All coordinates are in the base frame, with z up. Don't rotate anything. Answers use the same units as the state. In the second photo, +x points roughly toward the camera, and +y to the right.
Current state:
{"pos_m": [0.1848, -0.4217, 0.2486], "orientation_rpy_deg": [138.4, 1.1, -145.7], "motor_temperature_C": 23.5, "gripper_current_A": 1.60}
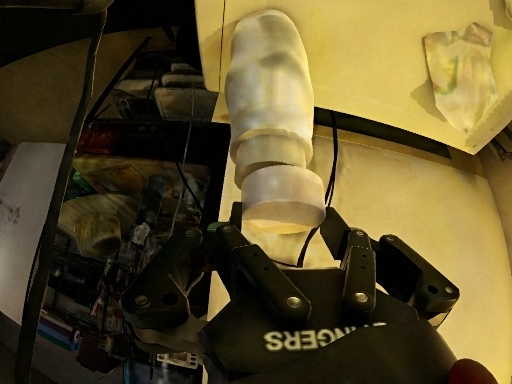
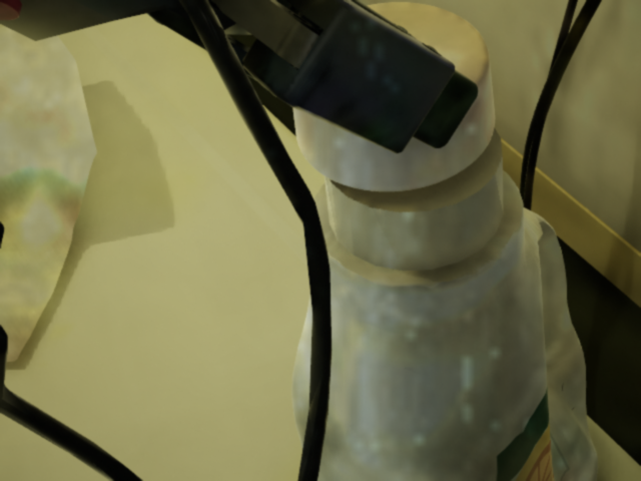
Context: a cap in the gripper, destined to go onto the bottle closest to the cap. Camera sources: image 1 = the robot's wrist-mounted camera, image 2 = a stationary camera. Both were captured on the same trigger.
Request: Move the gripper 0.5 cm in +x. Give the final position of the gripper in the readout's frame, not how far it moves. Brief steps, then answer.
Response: Now at [0.1848, -0.4217, 0.2486]
Move by [0.0050, 0.0000, 0.0000]
x: 0.1848 + 0.0050 = 0.1898
y: -0.4217 + 0.0000 = -0.4217
z: 0.2486 + 0.0000 = 0.2486
Final answer: [0.1898, -0.4217, 0.2486]
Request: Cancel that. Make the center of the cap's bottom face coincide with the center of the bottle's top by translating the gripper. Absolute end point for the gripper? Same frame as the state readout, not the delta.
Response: [0.1928, -0.4172, 0.2453]
